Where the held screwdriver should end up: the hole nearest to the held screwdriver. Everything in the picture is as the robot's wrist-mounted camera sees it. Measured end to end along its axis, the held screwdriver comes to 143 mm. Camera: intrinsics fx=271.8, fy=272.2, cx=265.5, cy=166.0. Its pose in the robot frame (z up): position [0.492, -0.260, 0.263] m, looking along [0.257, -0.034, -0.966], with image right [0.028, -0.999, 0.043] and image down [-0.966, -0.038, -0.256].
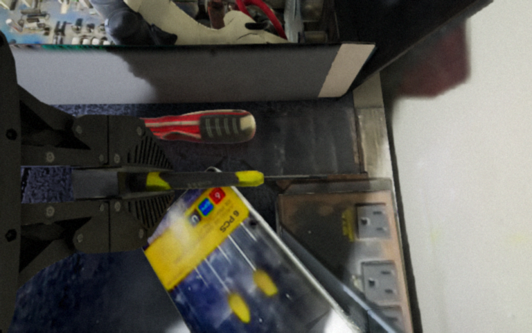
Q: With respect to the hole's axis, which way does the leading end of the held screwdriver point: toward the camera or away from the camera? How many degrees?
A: 0 degrees
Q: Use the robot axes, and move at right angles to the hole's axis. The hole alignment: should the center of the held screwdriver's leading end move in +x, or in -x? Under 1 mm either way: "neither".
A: neither
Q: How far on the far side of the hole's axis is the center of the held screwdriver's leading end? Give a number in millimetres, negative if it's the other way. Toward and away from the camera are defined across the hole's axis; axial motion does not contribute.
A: 3
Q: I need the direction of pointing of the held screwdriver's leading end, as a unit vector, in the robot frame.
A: [-0.07, 1.00, 0.00]
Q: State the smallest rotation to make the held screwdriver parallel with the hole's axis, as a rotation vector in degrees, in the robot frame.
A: [0, 0, 1]
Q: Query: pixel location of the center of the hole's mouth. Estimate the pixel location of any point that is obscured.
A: (130, 182)
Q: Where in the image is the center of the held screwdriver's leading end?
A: (132, 182)
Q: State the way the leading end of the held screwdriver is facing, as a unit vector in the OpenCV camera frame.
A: [-1.00, 0.03, -0.05]
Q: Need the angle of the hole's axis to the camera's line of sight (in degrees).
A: 67 degrees
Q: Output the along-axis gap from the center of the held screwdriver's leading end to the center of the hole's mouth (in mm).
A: 1 mm
